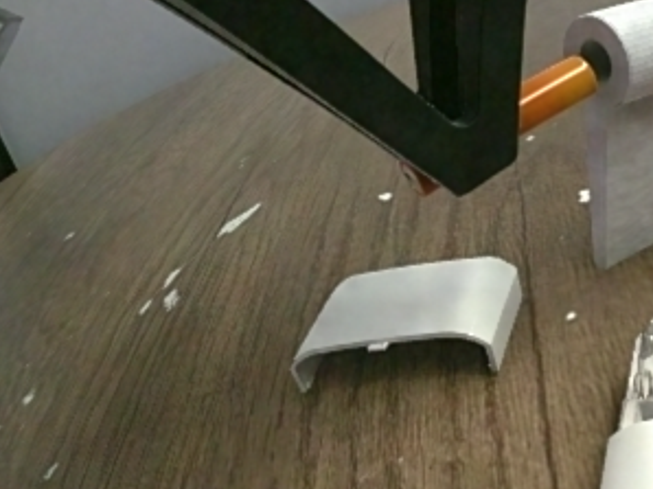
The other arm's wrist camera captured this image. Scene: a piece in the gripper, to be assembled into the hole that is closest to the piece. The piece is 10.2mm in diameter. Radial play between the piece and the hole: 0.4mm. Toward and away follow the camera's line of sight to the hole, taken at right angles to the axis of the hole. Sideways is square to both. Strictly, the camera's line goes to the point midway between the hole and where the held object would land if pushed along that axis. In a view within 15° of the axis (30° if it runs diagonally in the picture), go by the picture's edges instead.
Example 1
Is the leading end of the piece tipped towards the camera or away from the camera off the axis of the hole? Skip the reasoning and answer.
Towards
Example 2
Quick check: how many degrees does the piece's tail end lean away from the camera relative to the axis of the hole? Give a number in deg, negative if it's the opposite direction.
+8
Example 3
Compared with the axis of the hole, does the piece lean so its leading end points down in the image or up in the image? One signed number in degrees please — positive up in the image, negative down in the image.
+8
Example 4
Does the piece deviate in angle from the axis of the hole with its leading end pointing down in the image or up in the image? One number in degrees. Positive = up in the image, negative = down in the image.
+8
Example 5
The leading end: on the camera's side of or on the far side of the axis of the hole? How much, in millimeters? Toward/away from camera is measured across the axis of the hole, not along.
0.3 mm to the far side
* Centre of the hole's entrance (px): (595, 62)
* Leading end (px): (584, 74)
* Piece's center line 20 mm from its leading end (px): (507, 118)
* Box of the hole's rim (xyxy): [579, 39, 611, 84]
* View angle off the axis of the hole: 54 degrees
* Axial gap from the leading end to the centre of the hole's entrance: 3.5 mm
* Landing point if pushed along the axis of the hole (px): (597, 70)
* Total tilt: 11 degrees
